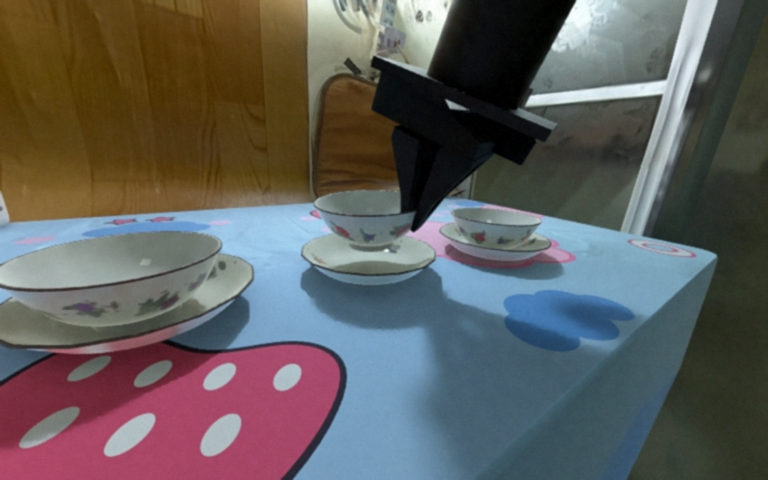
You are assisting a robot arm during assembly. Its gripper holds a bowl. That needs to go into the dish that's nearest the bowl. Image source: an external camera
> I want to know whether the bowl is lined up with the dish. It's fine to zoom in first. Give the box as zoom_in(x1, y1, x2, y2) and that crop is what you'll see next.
zoom_in(210, 130, 490, 410)
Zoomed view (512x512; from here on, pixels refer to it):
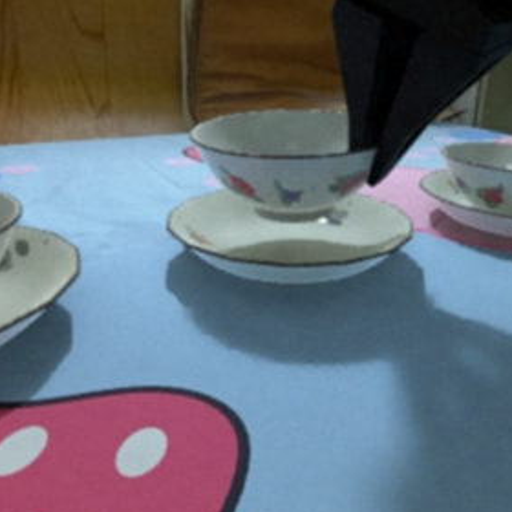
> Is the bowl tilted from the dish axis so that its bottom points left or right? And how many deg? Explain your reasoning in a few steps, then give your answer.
Bottom at (295, 206)
30 mm back along its center line: (293, 144)
If it were straight, that would be at (297, 143)
The difference has a component of 3.1 px left
At about 2.21 px/mm, that's 3.1 / 2.21 = 1.4 mm
Its back end leans asin(1.4 / 30) = 3° that way, so its bottom points right
Answer: 3° right
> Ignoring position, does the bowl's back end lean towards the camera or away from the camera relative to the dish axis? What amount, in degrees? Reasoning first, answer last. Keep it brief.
If it were straight, the bowl would be seen about 73° from end-on
It's seen about 69° from end-on
Its back end leans 73 - 69 = 4° towards the camera, so its bottom points away from the camera
Answer: 4° towards
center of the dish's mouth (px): (291, 215)
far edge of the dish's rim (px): (293, 185)
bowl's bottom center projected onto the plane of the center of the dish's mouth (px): (294, 217)
